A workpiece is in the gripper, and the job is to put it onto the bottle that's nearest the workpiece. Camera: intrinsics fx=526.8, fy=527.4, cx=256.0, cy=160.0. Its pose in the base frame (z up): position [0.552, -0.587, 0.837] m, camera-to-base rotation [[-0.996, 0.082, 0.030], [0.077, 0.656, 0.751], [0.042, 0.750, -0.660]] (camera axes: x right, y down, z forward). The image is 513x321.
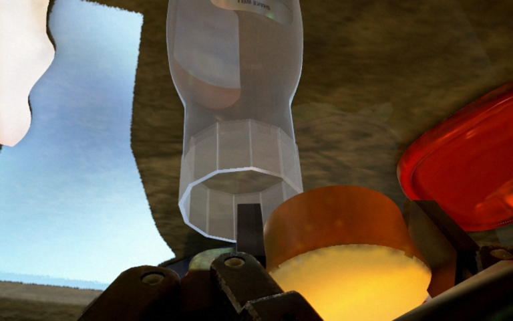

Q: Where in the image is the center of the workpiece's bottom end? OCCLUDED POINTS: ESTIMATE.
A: [332, 230]
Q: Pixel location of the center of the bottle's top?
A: [242, 207]
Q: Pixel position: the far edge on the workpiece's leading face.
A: [332, 268]
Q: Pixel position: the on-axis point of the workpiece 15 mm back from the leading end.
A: [339, 270]
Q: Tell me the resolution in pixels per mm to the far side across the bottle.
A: 1.9
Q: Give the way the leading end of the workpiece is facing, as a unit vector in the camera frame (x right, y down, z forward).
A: [-0.03, -0.72, 0.70]
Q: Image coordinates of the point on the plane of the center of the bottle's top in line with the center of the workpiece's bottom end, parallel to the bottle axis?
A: [329, 214]
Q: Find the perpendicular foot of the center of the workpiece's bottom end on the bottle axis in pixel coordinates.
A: [243, 223]
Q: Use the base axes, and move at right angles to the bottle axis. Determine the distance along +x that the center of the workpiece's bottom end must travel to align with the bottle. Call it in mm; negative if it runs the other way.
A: 28
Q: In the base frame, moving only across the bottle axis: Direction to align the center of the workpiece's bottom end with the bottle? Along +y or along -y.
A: -y
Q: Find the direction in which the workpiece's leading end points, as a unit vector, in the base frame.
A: [0.00, 0.05, -1.00]
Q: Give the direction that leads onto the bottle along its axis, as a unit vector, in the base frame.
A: [0.00, 0.00, -1.00]
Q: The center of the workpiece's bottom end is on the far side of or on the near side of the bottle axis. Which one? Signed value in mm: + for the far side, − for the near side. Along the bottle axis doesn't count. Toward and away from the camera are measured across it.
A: 9
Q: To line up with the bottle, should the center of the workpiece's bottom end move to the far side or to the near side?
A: Near side
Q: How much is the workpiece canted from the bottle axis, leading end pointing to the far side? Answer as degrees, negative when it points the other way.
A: 2.9
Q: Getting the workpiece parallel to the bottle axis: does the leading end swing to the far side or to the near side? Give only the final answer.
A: Near side
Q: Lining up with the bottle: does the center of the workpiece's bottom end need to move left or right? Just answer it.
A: Left
